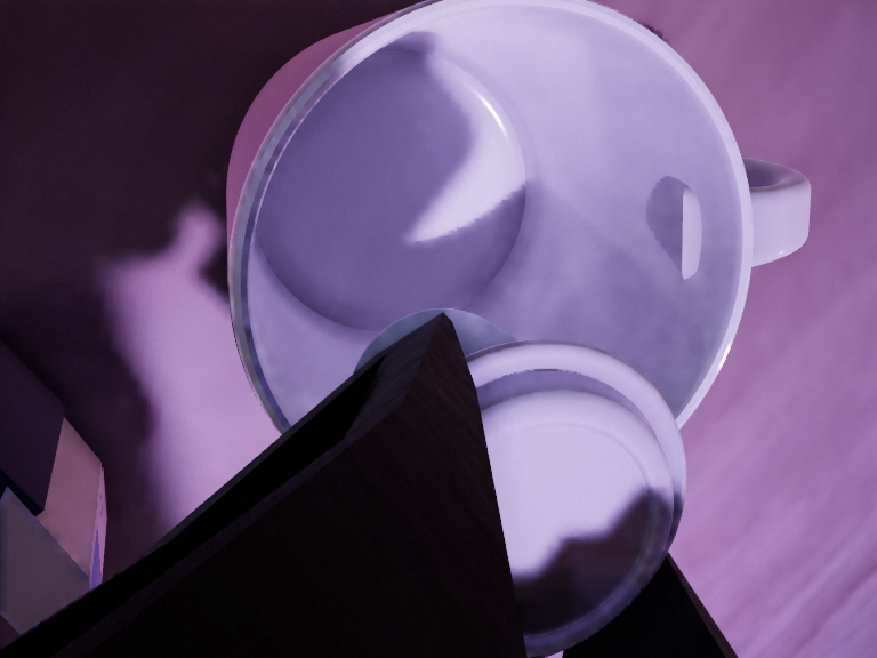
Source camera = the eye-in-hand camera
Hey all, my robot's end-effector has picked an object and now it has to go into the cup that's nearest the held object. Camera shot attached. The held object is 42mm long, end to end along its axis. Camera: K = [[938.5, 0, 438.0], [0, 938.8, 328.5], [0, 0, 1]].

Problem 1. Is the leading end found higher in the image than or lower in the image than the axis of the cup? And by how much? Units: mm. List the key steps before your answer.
Leading end at (432, 388), cup at (514, 282)
Gap along the axis ≈ 1.2 mm
Pushed straight in, it lands at (430, 385)
Its miss has a component of 94.4 px toward the bottom of the picture
Scale that way ≈ 6.65 px/mm
Offset = 94.4 / 6.65 = 14.2 mm
Answer: 14.2 mm lower
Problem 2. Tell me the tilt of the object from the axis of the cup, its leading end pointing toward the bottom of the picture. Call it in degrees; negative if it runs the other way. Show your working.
Leading end at (432, 388)
30 mm back along its center line: (504, 484)
If it were straight, that would be at (505, 483)
The difference has a component of 0.9 px toward the bottom of the picture
At about 7.96 px/mm, that's 0.9 / 7.96 = 0.1 mm
Its rear end leans asin(0.1 / 30) = 0° that way
Answer: 0
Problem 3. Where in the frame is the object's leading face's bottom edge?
(432, 465)
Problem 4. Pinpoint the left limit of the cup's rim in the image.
(246, 304)
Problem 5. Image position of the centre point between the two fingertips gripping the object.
(535, 443)
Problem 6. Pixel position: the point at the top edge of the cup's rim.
(521, 3)
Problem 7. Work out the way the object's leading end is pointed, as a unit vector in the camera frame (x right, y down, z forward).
[-0.28, -0.30, 0.91]
